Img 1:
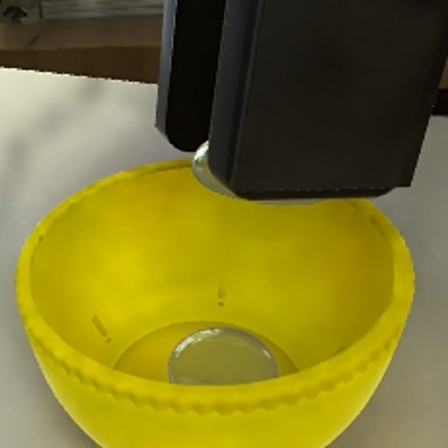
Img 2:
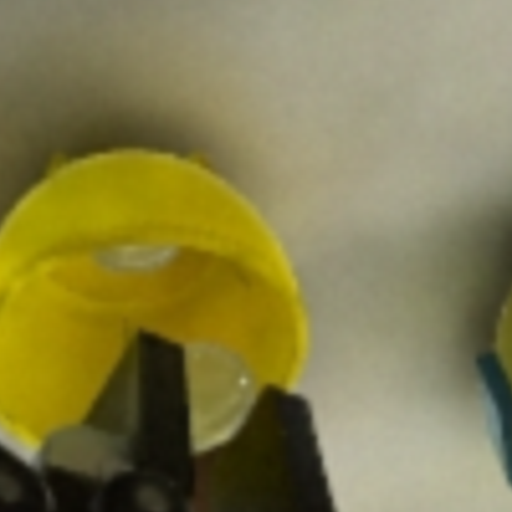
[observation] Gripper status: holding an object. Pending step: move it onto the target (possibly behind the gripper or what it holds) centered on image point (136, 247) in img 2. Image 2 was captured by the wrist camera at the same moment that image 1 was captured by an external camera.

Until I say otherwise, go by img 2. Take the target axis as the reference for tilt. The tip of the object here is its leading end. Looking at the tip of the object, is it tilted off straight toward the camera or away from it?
Away
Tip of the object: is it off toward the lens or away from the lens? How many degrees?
Away from the lens, 15°
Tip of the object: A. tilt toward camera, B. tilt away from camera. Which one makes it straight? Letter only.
A
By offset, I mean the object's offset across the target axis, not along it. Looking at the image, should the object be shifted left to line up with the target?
Yes
